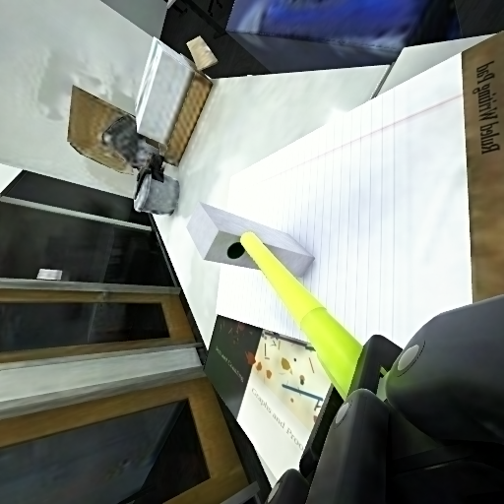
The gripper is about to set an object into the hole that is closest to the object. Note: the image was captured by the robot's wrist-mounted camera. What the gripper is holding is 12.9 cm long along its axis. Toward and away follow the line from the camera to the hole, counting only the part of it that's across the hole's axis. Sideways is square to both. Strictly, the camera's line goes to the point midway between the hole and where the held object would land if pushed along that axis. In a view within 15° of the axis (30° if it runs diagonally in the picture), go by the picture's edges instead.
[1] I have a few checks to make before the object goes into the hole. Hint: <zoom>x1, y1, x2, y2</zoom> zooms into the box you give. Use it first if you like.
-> <zoom>200, 180, 320, 300</zoom>
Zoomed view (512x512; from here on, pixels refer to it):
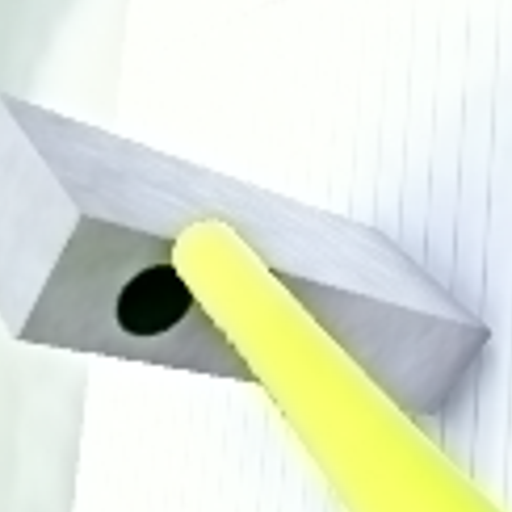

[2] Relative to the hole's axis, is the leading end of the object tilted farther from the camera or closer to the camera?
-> Farther

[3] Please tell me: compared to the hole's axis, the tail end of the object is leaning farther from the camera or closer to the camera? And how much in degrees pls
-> Closer, 8 degrees

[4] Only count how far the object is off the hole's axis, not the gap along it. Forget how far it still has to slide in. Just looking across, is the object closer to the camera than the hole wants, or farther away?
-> closer

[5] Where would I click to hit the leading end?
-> (201, 247)

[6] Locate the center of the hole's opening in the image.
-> (155, 301)

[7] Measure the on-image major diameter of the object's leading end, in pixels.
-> 67 px

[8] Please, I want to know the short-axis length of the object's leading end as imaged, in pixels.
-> 55 px

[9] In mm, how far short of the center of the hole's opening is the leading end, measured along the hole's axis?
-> 7.1 mm

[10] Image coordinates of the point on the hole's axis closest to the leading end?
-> (173, 325)

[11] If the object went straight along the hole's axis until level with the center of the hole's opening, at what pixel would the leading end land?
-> (182, 224)
